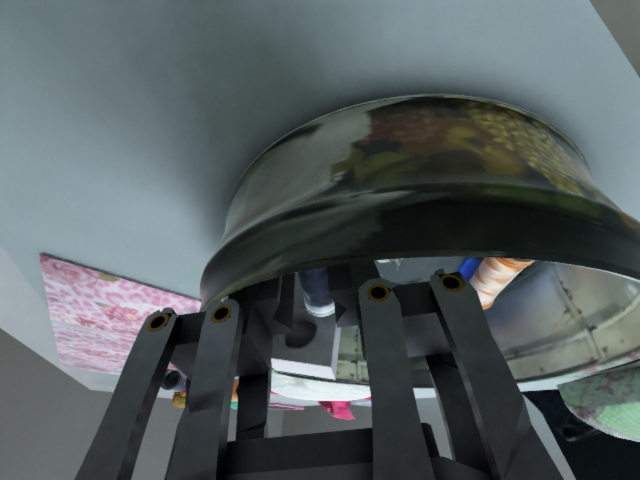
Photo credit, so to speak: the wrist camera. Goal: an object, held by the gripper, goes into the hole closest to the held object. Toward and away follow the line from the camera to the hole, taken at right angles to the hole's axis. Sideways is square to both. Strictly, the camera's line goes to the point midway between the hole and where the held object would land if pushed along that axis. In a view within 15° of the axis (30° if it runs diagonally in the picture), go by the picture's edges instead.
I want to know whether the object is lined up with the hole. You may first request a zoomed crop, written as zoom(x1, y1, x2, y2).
zoom(270, 240, 420, 390)
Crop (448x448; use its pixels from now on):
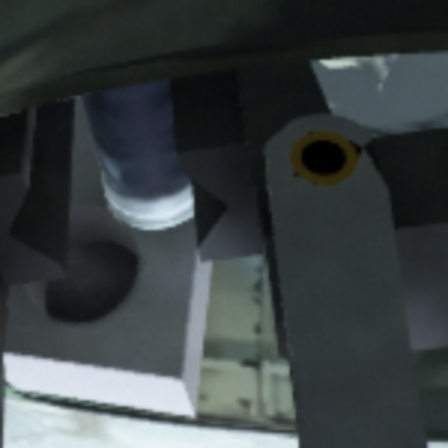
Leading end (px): (159, 187)
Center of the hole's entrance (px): (80, 262)
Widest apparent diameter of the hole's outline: 122 px
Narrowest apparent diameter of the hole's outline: 111 px
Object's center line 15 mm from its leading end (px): (145, 129)
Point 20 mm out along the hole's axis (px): (60, 225)
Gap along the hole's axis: 16 mm
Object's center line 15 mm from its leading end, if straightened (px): (150, 151)
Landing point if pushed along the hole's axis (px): (167, 219)
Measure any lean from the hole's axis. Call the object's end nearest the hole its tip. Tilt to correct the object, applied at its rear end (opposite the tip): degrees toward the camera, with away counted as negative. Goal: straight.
18.0°
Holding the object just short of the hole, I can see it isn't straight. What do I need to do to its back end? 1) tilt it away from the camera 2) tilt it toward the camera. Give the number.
2
